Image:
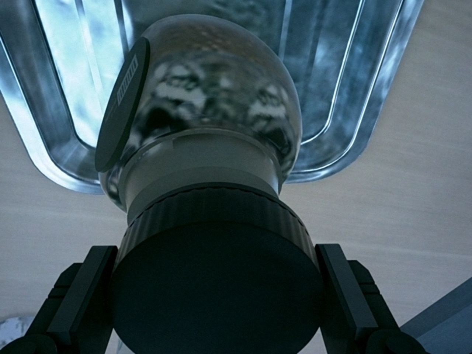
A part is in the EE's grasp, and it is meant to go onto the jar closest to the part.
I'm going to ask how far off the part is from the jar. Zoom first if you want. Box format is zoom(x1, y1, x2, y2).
zoom(80, 74, 360, 354)
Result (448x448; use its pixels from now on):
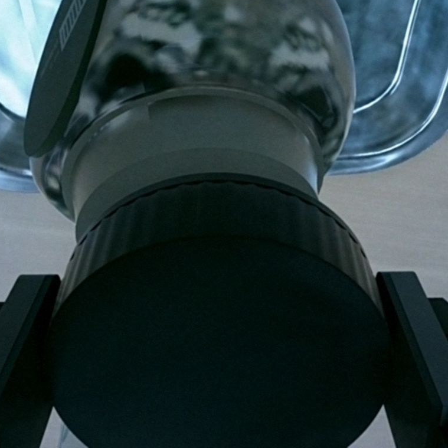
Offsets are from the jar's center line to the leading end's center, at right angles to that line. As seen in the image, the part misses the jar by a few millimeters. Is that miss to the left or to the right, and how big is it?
To the right, 2.6 mm
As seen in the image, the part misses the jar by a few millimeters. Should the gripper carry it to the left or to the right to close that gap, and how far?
To the left, 2.6 mm
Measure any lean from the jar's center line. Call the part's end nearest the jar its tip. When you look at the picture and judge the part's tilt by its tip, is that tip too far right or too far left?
The tip is too far right.
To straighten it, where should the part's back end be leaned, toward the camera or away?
It should be leaned away from the camera.
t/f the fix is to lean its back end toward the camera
false
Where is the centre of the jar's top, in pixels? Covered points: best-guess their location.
(200, 233)
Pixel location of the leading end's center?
(220, 305)
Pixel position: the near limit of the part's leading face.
(213, 171)
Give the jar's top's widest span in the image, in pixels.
246 px
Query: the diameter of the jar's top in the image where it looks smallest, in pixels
151 px
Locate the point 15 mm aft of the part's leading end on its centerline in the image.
(219, 360)
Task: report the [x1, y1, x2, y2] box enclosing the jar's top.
[74, 147, 321, 299]
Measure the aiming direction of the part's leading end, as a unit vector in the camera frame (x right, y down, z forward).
[-0.03, -0.48, 0.88]
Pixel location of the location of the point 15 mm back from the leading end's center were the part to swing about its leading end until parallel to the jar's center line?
(227, 374)
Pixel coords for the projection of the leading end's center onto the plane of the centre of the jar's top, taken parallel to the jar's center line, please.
(212, 232)
